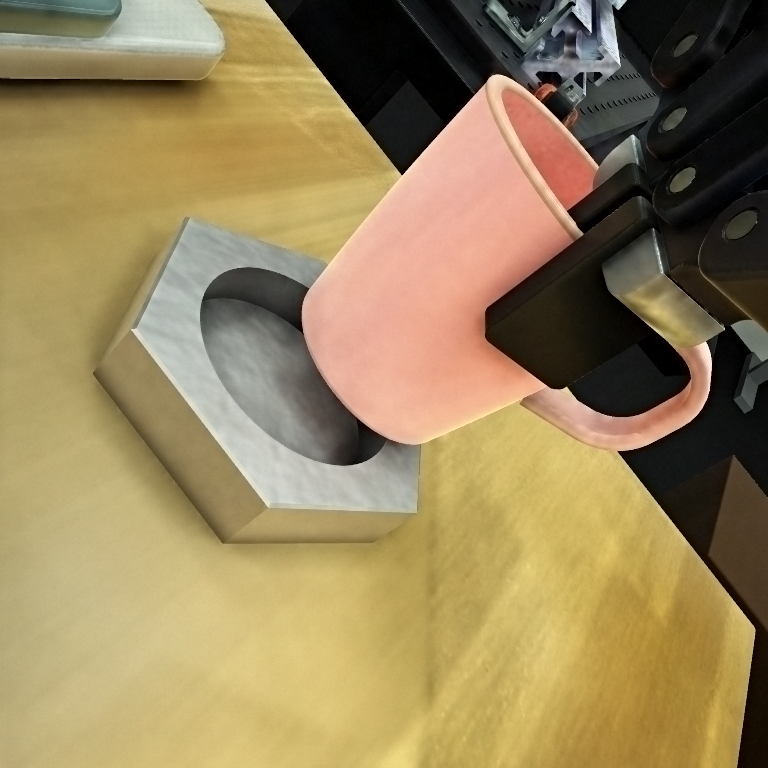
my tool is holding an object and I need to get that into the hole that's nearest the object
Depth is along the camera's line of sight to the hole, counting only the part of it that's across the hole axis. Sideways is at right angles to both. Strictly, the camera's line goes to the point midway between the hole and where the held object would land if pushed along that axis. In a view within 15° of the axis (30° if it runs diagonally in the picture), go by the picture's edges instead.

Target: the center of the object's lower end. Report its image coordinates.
(370, 364)

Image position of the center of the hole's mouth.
(302, 362)

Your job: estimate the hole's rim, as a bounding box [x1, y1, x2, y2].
[200, 267, 390, 465]

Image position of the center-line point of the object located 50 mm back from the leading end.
(529, 241)

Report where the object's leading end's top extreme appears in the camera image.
(309, 289)

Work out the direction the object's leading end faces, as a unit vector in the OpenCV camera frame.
[-0.70, 0.53, 0.48]

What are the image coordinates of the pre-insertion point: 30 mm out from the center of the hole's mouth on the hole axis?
(387, 284)

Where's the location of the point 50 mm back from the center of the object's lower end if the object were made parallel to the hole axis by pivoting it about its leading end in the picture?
(520, 236)

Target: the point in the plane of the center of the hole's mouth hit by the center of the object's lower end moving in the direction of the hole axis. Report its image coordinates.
(360, 372)

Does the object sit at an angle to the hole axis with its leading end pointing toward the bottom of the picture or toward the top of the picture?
Up

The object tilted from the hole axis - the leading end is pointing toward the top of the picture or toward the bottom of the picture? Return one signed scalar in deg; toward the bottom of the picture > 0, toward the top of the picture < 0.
-2.5

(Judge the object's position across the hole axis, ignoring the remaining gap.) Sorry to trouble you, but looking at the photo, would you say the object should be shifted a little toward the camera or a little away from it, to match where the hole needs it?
toward

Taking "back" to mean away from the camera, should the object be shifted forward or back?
forward

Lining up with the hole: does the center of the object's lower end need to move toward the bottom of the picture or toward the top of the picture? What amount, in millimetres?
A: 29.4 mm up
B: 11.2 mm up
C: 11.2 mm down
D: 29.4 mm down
B

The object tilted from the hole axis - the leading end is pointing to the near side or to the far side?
Near side

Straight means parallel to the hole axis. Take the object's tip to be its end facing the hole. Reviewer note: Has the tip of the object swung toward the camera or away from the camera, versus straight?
The tip has swung 3.2° toward the camera.
